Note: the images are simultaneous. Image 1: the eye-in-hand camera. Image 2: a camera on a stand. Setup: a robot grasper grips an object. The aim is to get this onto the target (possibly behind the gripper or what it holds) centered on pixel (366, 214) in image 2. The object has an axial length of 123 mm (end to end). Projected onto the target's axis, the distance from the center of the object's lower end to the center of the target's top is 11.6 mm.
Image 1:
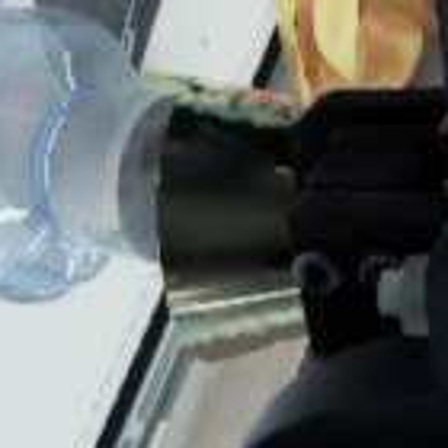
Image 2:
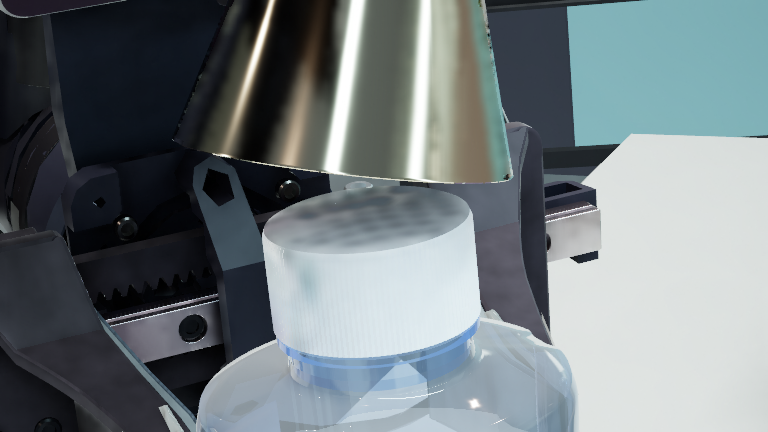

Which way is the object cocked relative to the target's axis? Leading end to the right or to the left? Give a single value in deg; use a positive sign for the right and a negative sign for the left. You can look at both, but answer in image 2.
-12
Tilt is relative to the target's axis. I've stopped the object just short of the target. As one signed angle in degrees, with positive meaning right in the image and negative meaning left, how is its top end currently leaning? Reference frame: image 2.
12°
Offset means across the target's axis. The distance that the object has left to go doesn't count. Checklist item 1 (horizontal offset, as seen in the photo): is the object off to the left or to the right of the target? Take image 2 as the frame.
Left
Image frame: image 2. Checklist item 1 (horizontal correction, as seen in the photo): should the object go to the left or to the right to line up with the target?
Right
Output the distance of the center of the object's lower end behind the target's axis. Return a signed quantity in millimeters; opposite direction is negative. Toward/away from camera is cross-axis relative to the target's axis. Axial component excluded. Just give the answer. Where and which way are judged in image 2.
-6
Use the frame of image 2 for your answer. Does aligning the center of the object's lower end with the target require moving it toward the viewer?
no
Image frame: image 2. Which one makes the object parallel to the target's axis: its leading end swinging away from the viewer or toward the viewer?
away
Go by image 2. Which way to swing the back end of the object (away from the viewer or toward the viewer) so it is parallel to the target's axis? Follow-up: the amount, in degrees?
11° toward
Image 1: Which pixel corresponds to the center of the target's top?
(173, 179)
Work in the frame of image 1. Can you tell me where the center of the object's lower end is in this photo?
(212, 220)
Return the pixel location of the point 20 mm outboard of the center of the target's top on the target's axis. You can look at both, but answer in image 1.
(264, 194)
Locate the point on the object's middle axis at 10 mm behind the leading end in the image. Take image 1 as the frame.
(265, 218)
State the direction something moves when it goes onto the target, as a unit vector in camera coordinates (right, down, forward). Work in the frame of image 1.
[-0.84, -0.04, 0.54]
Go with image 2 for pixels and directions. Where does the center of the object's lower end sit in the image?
(343, 156)
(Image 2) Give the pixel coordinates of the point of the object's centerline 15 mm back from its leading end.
(354, 59)
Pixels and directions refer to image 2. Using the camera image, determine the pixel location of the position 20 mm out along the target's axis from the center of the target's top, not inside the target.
(354, 92)
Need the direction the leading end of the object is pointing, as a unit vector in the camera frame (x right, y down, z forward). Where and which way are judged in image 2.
[-0.11, 0.98, 0.13]
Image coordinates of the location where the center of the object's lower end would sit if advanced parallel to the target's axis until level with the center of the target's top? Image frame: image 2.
(350, 227)
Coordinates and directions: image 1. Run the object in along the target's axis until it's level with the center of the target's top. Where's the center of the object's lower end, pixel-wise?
(161, 210)
